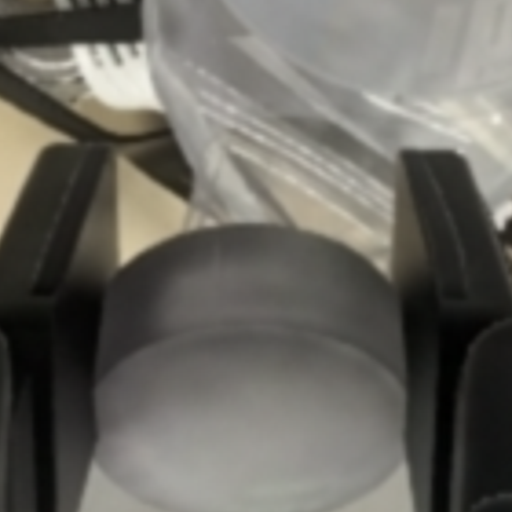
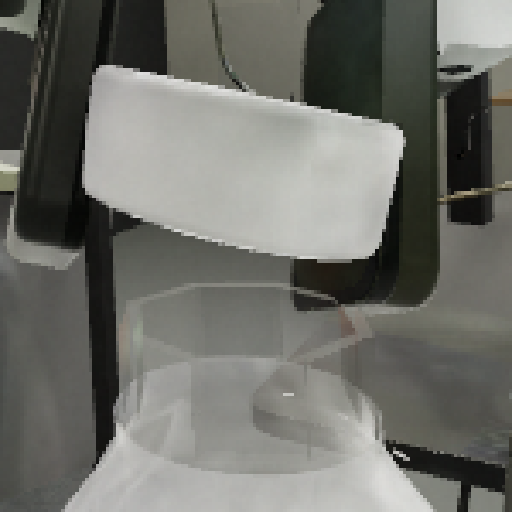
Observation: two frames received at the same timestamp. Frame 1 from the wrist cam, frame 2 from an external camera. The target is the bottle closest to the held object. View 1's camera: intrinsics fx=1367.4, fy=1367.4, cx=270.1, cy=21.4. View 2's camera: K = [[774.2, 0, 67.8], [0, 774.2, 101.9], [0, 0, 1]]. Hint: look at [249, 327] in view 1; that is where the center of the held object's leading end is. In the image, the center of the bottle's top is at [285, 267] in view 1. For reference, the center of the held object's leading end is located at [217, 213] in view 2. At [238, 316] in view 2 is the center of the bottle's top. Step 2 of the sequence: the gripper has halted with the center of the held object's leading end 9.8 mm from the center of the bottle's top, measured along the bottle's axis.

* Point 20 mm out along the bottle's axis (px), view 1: [232, 429]
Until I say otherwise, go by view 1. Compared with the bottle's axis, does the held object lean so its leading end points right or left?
Left
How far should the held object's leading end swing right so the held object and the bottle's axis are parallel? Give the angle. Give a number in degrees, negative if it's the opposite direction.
15
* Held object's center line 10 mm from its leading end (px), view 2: [240, 114]
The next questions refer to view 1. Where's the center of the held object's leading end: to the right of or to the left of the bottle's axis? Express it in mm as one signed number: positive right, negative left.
-1.5
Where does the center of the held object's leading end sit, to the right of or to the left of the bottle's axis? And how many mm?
1.5 mm left
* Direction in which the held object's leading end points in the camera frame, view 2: [-0.20, 0.98, 0.07]
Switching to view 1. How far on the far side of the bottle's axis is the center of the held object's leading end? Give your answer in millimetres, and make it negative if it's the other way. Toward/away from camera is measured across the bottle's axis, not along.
-1.5
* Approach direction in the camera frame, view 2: [0.06, 1.00, 0.05]
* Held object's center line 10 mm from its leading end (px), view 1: [249, 416]
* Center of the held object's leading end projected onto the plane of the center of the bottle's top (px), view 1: [274, 253]
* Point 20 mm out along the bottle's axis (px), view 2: [229, 109]
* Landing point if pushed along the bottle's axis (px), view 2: [222, 311]
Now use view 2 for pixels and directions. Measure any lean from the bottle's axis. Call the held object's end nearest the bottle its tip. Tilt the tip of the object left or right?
Right
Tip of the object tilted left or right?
Left
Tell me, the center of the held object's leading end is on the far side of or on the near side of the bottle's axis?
Far side
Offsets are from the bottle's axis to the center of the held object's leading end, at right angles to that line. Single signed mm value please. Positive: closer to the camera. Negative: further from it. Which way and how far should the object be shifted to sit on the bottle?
1.5
